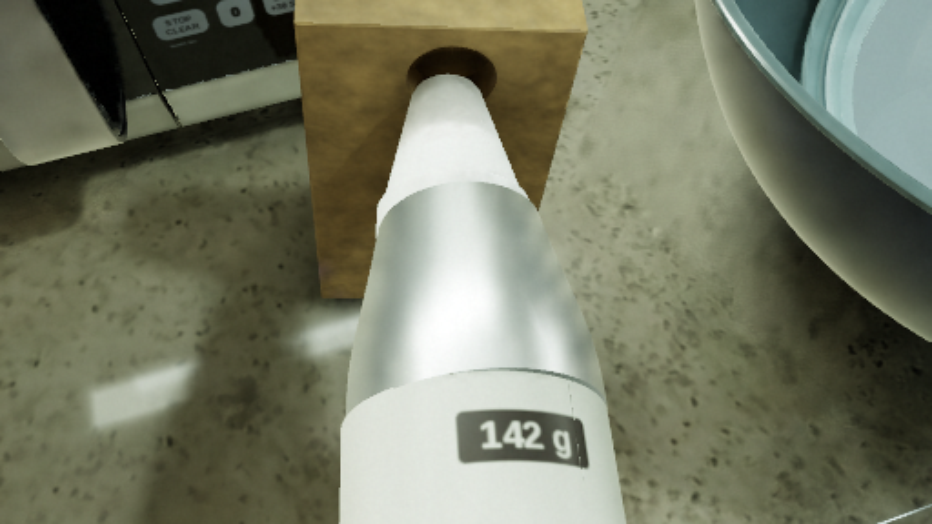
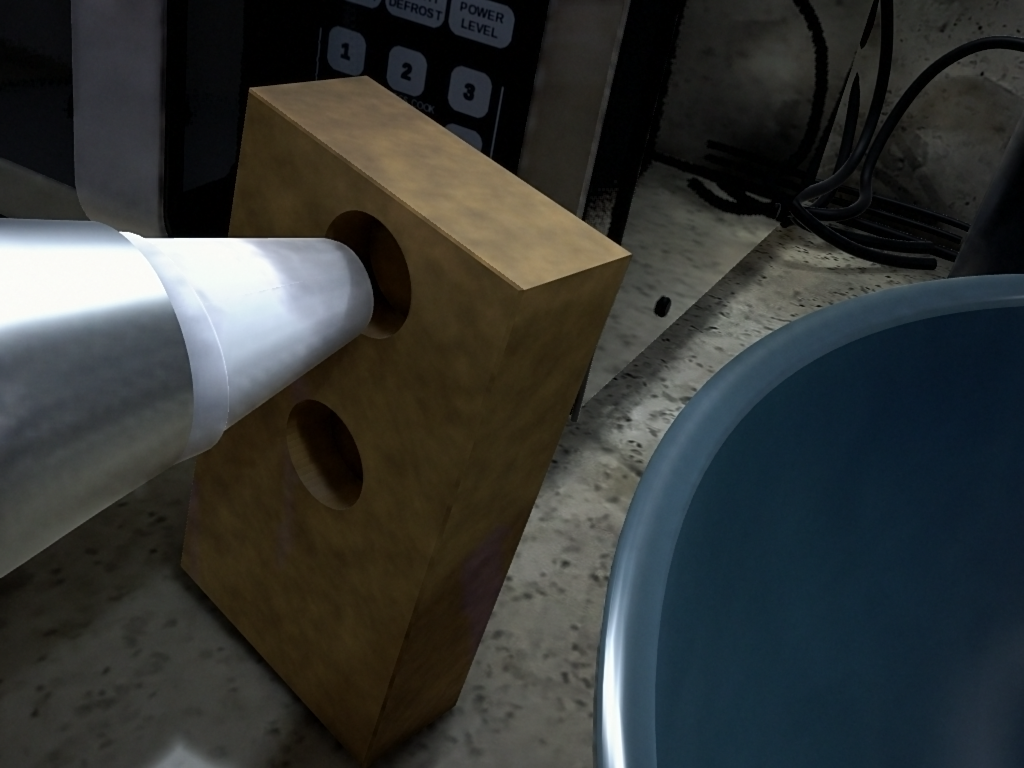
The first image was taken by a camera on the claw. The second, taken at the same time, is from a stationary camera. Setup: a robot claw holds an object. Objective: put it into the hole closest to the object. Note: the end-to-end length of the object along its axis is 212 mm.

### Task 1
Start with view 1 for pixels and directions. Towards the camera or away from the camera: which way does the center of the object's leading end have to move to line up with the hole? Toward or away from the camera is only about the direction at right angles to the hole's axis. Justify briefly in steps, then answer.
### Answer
View 1: leading end at [446, 93], hole at [451, 79]
View 2: leading end at [348, 286], hole at [365, 275]
Let g be the gap along the axis, d the offset away from view 1's camera, and s the offset to the right in view 1
s ≈ -1.7 mm
In view 1 it looks 3.3 mm out along the axis: 0.7 g + 0.71 d = 3.3
In view 2 it looks 1.2 mm across the axis (down is positive): 0.83 d + 0.56 s = 1.2
Solving: g = 2.1 mm, d = 2.6 mm
=> Towards
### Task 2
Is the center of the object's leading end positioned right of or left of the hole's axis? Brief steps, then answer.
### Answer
Leading end at [446, 93], hole at [451, 79]
Gap along the axis ≈ 2.1 mm
Pushed straight in, it lands at [445, 87]
Its miss has a component of 6.7 px left
Scale that way ≈ 3.85 px/mm
Offset = 6.7 / 3.85 = 1.7 mm
=> Left
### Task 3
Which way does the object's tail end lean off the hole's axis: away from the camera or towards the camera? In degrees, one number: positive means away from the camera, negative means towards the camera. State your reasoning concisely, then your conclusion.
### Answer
If it were straight, the object would be seen about 46° from end-on
It's seen about 46° from end-on
Its tail end leans 46 - 46 = 0°
=> 0
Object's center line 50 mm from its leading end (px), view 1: [458, 253]
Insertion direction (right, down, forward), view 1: [-0.07, -0.84, 0.54]
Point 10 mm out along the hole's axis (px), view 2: [321, 287]
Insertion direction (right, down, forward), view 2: [0.66, -0.28, 0.70]
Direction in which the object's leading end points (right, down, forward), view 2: [0.66, -0.28, 0.70]
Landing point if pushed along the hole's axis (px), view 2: [357, 284]
